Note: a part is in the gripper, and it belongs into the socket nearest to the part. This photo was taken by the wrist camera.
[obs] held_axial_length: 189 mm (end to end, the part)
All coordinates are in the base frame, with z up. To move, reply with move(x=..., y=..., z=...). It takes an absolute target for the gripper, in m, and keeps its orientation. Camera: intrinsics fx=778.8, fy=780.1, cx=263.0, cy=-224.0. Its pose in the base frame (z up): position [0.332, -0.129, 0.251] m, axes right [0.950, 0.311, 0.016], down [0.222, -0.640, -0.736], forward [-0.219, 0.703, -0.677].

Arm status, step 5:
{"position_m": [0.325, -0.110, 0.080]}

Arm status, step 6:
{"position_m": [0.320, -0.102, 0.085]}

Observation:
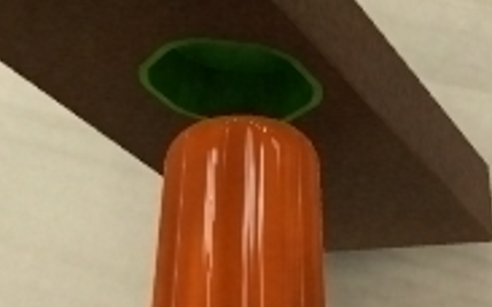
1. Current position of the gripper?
[0.320, -0.102, 0.085]
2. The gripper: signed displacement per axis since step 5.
[-0.005, 0.008, 0.005]
